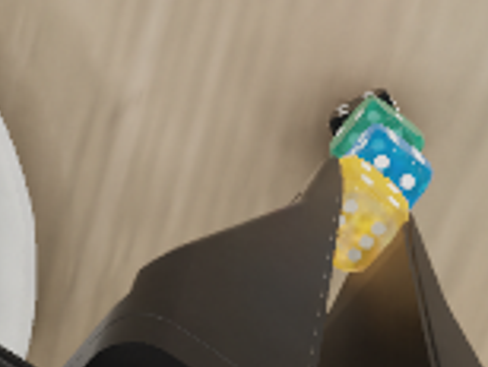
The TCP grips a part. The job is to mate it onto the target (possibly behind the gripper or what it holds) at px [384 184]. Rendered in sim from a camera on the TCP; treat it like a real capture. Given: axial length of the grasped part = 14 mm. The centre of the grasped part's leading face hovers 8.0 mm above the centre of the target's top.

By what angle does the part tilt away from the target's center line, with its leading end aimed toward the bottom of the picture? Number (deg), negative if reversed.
-7

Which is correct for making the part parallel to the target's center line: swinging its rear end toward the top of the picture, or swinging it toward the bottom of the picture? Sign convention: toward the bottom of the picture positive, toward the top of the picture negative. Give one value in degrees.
-7

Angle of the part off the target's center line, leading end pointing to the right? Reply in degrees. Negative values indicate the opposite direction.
2

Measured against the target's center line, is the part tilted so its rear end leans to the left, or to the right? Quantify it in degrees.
2 degrees left
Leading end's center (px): (352, 197)
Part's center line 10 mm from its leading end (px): (352, 220)
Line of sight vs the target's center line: 15 degrees
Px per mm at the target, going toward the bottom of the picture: 5.4
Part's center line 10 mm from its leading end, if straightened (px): (354, 213)
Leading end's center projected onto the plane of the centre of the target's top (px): (351, 186)
